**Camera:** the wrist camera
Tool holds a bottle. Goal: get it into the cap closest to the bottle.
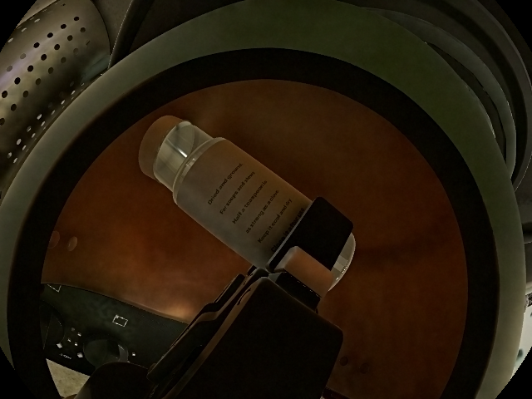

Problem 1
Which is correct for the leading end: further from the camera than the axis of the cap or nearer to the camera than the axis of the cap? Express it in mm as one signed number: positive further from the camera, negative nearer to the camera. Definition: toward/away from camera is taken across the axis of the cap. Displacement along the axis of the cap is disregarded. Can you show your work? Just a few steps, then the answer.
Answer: Leading end at (177, 153), cap at (176, 152)
Gap along the axis ≈ 4.7 mm
Pushed straight in, it lands at (171, 150)
Its miss has a component of 5.4 px nearer to the camera
Scale that way ≈ 0.79 px/mm
Offset = 5.4 / 0.79 = 6.8 mm
So: -6.8

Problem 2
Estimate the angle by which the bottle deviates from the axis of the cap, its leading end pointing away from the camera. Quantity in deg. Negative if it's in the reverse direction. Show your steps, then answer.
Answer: If it were straight, the bottle would be seen about 63° from end-on
It's seen about 62° from end-on
Its rear end leans 63 - 62 = 1° nearer to the camera, so its leading end points further from the camera
So: 1

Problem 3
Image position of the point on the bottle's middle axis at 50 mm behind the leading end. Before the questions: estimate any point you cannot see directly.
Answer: (249, 208)

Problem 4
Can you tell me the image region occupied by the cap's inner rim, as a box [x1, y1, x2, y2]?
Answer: [155, 121, 193, 183]

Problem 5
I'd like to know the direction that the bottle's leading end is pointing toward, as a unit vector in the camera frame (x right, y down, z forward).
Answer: [-0.80, -0.60, 0.03]

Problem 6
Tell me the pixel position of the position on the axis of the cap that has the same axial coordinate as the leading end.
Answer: (182, 155)

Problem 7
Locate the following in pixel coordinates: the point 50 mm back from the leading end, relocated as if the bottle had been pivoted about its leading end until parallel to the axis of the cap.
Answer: (259, 190)

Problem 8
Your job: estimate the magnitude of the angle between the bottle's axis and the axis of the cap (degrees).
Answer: 12 degrees
